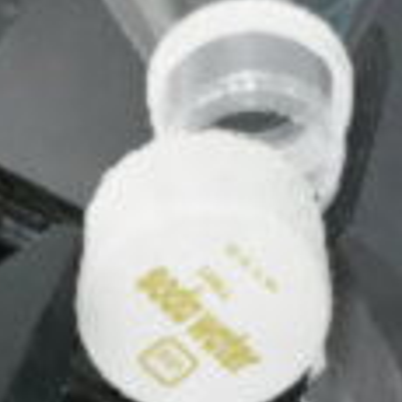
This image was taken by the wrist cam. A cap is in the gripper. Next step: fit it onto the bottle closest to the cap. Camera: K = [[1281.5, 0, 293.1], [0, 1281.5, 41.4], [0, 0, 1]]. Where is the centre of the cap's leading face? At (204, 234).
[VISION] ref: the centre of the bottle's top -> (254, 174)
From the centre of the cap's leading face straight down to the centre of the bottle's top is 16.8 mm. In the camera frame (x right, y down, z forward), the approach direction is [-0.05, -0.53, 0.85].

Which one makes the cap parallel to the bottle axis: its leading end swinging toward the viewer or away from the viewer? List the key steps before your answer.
Leading end at (204, 234)
10 mm back along its center line: (205, 277)
If it were straight, that would be at (204, 288)
The difference has a component of 10.1 px toward the viewer
At about 6.2 px/mm, that's 10.1 / 6.2 = 1.6 mm
Its rear end leans asin(1.6 / 10) = 9° that way, so its leading end points away from the viewer
Answer: toward

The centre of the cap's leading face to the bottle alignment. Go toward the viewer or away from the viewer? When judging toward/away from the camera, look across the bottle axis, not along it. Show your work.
Leading end at (204, 234), bottle at (254, 174)
Gap along the axis ≈ 16.8 mm
Pushed straight on, it lands at (205, 155)
Its miss has a component of 19.6 px toward the viewer
Scale that way ≈ 5.71 px/mm
Offset = 19.6 / 5.71 = 3.4 mm
Answer: away

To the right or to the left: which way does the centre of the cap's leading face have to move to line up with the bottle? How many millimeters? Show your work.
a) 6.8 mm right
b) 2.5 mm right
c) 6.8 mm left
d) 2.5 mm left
Leading end at (204, 234), bottle at (254, 174)
Gap along the axis ≈ 16.8 mm
Pushed straight on, it lands at (205, 155)
Its miss has a component of 48.7 px to the left
Scale that way ≈ 7.15 px/mm
Offset = 48.7 / 7.15 = 6.8 mm
Answer: a
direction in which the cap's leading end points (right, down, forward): [-0.07, -0.38, 0.92]
